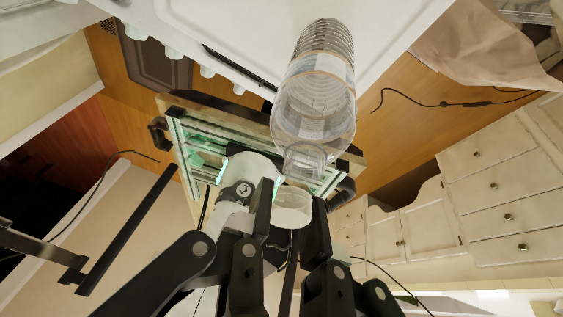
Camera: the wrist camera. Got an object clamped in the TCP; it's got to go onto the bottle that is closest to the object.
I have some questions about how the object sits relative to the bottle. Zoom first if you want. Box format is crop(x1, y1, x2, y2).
crop(240, 130, 340, 230)
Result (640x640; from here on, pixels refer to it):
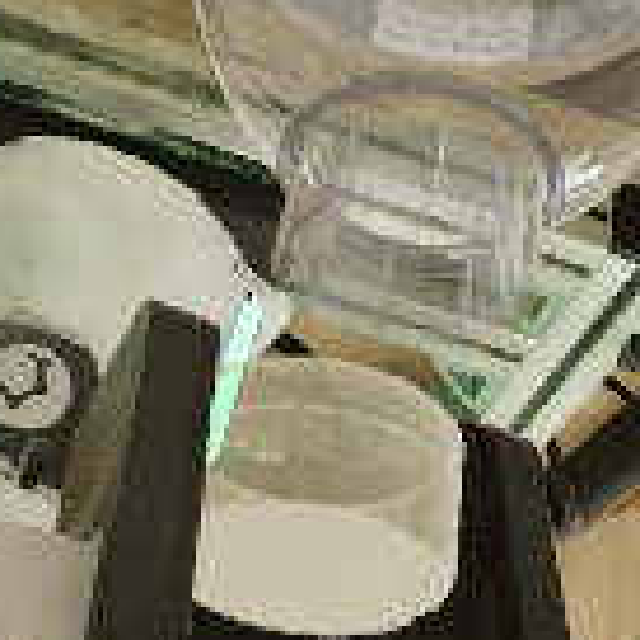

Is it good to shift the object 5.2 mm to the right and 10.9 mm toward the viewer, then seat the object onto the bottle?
No. Swing the object's back end 5 degrees to the left, pivoting on its leading end. Then make that move, and guide it straight on.
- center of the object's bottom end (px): (314, 440)
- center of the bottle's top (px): (403, 273)
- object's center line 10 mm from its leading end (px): (304, 539)
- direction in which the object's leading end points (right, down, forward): [0.12, -0.74, 0.66]
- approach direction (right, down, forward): [0.21, -0.74, 0.64]
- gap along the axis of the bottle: 12.8 mm
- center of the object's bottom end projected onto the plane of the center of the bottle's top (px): (338, 328)
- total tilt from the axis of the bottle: 5 degrees
